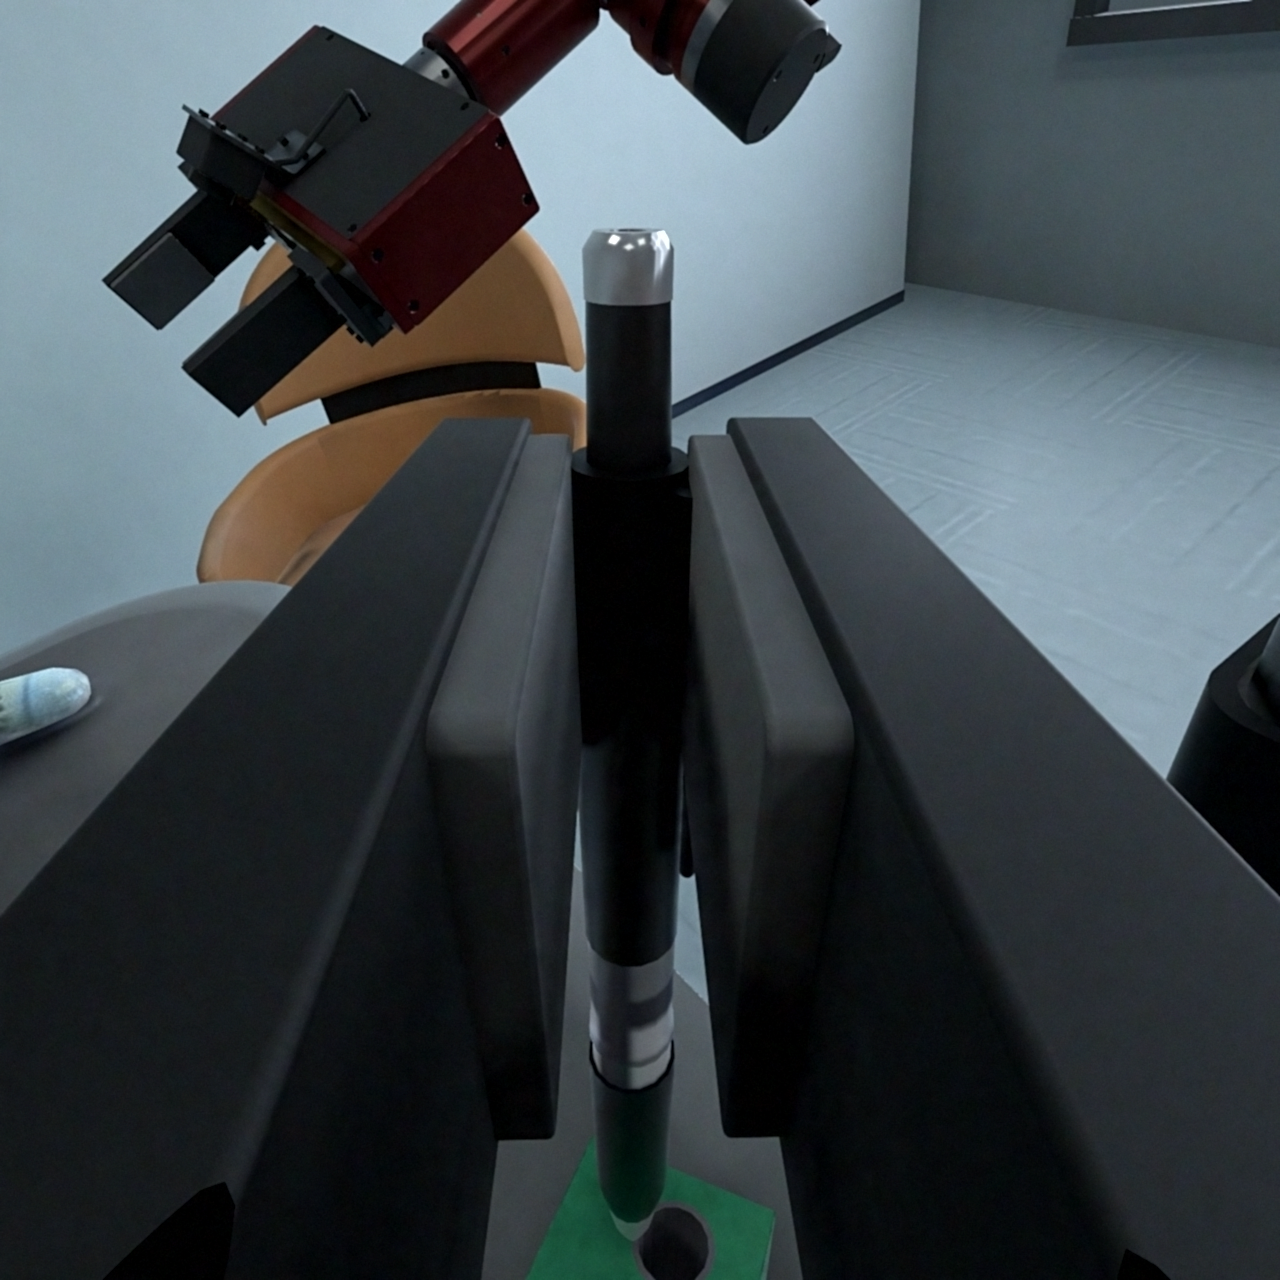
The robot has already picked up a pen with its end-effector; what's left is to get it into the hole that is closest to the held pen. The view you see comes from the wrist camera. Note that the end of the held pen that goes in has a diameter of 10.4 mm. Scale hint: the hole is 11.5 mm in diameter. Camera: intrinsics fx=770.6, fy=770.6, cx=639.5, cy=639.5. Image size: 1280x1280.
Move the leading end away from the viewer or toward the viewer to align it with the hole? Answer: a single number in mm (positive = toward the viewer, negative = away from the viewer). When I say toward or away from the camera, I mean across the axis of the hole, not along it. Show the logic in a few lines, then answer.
Leading end at (632, 1232), hole at (673, 1244)
Gap along the axis ≈ 4.2 mm
Pushed straight in, it lands at (632, 1247)
Its miss has a component of 6.0 px toward the viewer
Scale that way ≈ 6.8 px/mm
Offset = 6.0 / 6.8 = 0.9 mm
Answer: -0.9
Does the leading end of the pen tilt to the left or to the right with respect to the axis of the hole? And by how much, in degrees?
0°
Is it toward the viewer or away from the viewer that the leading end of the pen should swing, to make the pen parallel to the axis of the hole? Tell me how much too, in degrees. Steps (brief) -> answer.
If it were straight, the pen would be seen about 29° from end-on
It's seen about 21° from end-on
Its back end leans 29 - 21 = 8° toward the viewer, so its leading end points away from the viewer
Answer: Toward, 8°
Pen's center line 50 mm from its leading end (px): (631, 1058)
